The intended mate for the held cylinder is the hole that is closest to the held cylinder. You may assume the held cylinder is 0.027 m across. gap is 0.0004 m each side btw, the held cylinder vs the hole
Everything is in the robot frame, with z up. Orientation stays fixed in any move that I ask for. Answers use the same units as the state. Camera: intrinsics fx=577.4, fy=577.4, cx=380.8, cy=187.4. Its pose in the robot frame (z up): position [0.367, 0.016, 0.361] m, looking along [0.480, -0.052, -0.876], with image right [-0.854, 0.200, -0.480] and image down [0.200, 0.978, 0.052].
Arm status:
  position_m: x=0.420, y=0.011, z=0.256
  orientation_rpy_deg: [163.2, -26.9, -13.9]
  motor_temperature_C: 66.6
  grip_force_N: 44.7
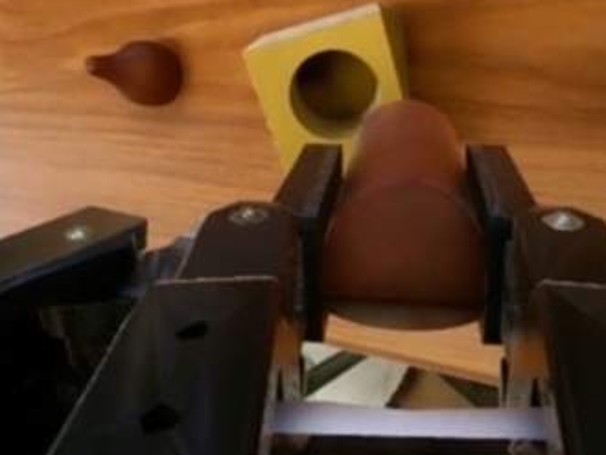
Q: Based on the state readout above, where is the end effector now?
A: x=0.420, y=0.011, z=0.256
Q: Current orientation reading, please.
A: [163.2, -26.9, -13.9]
